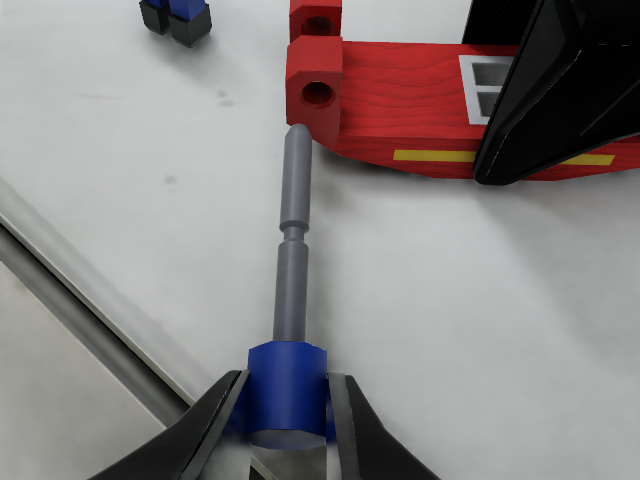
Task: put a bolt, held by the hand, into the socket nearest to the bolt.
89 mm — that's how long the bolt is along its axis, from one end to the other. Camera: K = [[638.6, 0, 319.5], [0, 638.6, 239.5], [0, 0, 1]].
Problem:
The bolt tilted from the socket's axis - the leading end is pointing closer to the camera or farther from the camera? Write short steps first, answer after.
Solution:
If it were straight, the bolt would be seen about 48° from end-on
It's seen about 49° from end-on
Its tail end leans 49 - 48 = 1° farther from the camera, so its leading end points closer to the camera
=> Closer
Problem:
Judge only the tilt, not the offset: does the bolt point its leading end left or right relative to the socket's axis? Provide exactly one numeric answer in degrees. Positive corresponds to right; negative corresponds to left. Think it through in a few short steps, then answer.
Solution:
Leading end at (299, 128)
50 mm back along its center line: (291, 281)
If it were straight, that would be at (293, 279)
The difference has a component of 1.8 px left
At about 4.01 px/mm, that's 1.8 / 4.01 = 0.4 mm
Its tail end leans asin(0.4 / 50) = 0° that way
=> 0
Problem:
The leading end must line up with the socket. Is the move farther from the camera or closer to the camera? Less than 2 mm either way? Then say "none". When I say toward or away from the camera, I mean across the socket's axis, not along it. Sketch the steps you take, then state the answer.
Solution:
Leading end at (299, 128), socket at (318, 29)
Gap along the axis ≈ 34.7 mm
Pushed straight in, it lands at (301, 47)
Its miss has a component of 18.6 px farther from the camera
Scale that way ≈ 2.55 px/mm
Offset = 18.6 / 2.55 = 7.3 mm
=> Closer
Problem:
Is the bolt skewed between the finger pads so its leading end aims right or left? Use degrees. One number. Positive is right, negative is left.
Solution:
1
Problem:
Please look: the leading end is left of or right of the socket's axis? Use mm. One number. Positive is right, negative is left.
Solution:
-5.0
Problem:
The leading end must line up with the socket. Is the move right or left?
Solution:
Right
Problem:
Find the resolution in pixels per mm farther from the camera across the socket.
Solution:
2.6
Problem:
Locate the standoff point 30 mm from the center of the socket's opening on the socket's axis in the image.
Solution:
(317, 99)
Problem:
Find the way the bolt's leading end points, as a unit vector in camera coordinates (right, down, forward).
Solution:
[0.02, -0.86, 0.51]
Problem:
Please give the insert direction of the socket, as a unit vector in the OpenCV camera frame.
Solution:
[0.01, -0.84, 0.54]
